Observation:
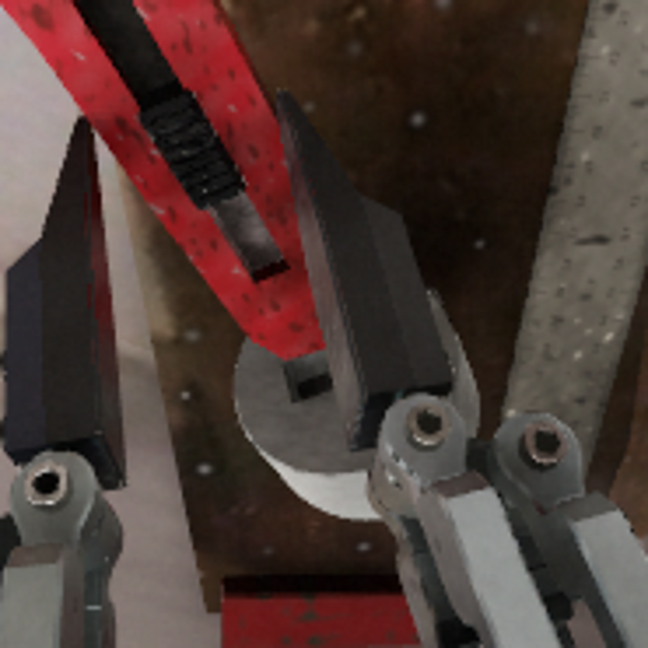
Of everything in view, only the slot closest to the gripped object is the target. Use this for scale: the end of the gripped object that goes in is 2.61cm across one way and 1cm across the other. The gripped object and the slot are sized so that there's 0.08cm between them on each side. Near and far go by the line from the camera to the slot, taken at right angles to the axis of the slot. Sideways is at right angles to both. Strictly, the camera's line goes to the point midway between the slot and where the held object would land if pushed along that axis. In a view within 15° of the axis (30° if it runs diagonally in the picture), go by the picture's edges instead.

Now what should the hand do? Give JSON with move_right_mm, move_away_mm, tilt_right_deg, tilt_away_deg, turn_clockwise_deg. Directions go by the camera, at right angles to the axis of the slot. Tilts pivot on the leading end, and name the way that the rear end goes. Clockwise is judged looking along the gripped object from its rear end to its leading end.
{"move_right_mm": -0.9, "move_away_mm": -1.7, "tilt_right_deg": 0, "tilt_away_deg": -5, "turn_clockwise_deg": 1}
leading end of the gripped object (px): [326, 331]
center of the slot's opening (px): [340, 363]
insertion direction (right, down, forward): [0.36, 0.59, 0.73]
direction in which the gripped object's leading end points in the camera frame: [0.39, 0.64, 0.67]
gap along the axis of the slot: 11.7 mm
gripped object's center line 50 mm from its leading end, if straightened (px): [244, 194]
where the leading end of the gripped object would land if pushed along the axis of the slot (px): [341, 356]
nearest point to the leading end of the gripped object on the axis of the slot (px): [325, 338]
